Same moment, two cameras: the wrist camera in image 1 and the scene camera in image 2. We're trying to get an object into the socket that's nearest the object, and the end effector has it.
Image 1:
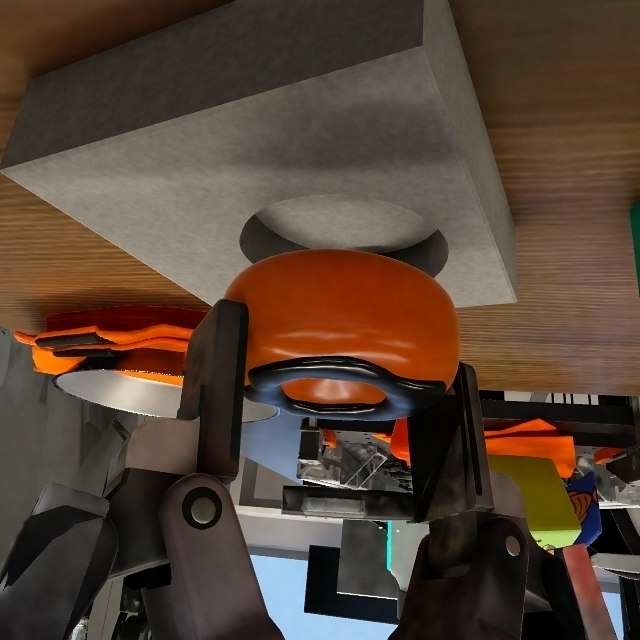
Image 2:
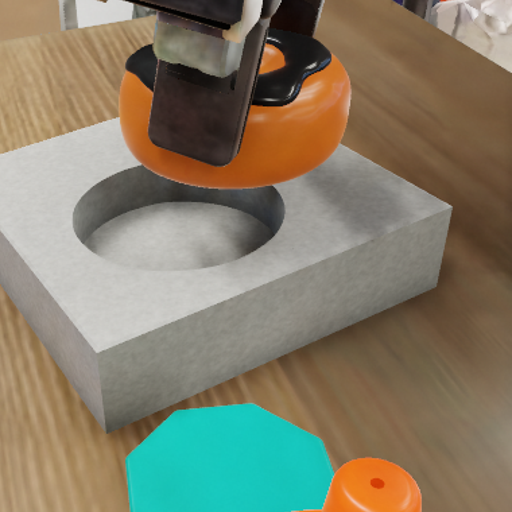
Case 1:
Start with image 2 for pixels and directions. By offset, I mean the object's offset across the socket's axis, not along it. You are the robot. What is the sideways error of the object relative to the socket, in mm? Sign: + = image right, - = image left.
+16 mm

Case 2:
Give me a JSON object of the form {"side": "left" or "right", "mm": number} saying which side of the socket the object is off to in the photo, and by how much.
{"side": "right", "mm": 16}

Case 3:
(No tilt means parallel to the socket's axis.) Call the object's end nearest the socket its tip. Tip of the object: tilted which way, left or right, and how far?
2° to the left

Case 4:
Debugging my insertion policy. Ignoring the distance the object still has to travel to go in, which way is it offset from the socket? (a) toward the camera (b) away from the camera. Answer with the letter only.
b

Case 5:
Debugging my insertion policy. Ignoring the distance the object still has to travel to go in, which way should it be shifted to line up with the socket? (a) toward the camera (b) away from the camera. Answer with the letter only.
a

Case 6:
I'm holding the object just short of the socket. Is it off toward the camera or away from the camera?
It's off away from the camera.
